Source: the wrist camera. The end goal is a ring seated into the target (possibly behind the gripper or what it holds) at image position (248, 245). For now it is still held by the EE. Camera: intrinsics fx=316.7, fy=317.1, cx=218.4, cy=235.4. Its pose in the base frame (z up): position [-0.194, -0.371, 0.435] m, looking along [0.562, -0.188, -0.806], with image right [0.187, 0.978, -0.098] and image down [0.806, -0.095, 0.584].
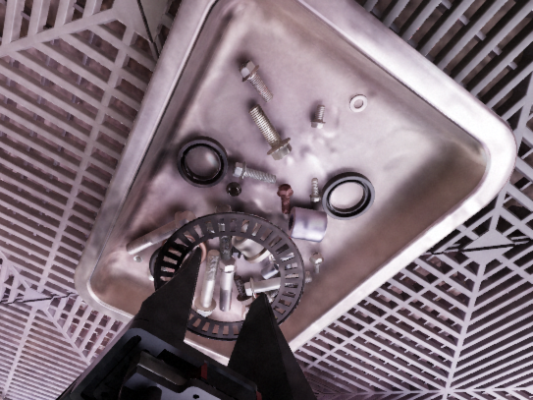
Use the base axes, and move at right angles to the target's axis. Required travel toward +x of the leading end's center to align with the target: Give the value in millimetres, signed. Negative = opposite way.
-9.7
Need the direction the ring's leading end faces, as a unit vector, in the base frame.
[0.17, -0.11, -0.98]
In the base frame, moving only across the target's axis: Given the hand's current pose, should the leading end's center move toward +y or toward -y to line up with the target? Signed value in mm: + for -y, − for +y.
-13.1
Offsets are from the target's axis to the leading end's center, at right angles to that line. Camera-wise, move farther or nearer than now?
Nearer
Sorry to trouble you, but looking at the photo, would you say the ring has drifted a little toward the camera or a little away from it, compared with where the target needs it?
away
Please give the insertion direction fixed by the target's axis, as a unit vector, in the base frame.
[0.00, 0.00, -1.00]
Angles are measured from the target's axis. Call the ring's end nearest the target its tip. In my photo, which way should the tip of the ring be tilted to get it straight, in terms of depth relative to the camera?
Toward the camera
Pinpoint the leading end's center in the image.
(229, 281)
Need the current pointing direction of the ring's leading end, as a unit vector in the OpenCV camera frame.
[0.02, -0.43, 0.90]
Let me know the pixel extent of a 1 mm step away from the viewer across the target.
1.2
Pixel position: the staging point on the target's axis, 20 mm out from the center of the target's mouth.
(247, 264)
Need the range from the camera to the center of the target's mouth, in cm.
21.2 cm
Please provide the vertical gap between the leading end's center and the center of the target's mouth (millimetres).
23.2
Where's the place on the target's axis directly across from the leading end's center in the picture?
(247, 268)
